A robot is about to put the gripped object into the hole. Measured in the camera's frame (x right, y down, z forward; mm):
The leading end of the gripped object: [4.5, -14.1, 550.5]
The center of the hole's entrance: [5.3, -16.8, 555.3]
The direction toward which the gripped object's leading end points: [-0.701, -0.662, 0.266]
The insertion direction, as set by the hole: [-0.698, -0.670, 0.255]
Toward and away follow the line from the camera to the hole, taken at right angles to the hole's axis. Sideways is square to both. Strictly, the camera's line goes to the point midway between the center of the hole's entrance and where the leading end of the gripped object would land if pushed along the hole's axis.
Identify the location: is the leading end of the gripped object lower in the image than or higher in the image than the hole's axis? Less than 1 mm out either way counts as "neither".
Lower
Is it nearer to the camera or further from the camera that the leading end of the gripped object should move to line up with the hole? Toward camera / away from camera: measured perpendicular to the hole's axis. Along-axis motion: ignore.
Further
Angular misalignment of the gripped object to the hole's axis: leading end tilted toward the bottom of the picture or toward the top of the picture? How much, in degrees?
0°
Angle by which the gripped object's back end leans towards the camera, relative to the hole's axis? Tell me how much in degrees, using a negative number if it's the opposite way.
1
